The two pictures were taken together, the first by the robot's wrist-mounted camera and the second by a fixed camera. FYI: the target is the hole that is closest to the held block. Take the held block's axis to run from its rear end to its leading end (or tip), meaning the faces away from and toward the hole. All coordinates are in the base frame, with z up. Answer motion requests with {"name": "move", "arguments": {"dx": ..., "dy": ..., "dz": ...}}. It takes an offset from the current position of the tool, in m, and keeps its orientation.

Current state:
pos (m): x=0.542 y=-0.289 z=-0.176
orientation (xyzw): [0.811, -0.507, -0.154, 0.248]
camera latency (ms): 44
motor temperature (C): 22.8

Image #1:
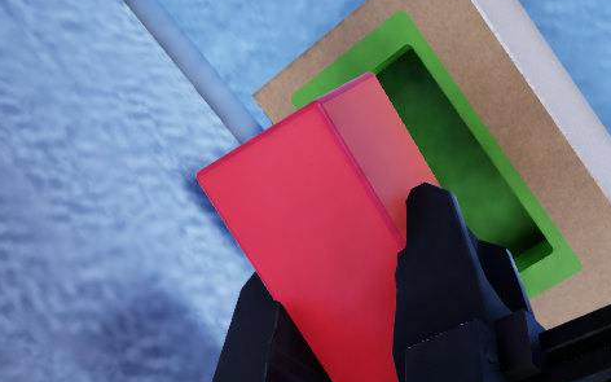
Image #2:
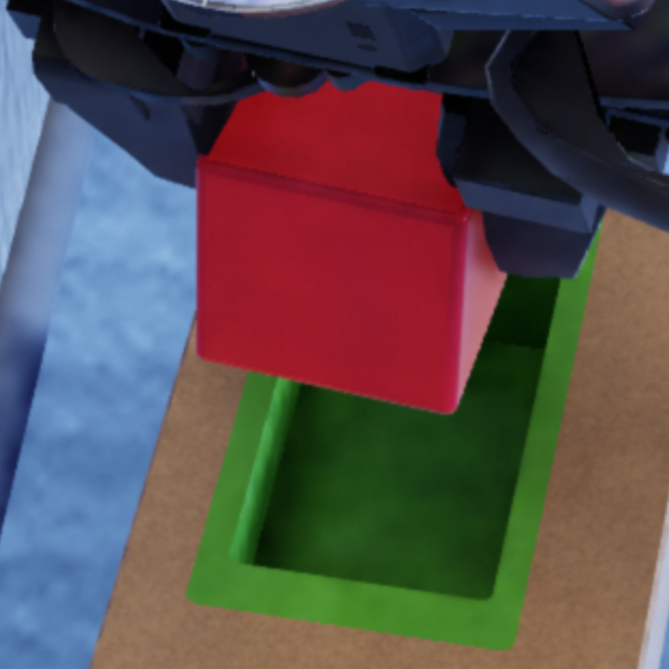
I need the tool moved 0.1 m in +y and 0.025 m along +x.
{"name": "move", "arguments": {"dx": 0.025, "dy": 0.100, "dz": 0.000}}
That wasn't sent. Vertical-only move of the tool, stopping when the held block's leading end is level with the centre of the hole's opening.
{"name": "move", "arguments": {"dx": 0.000, "dy": 0.000, "dz": -0.030}}
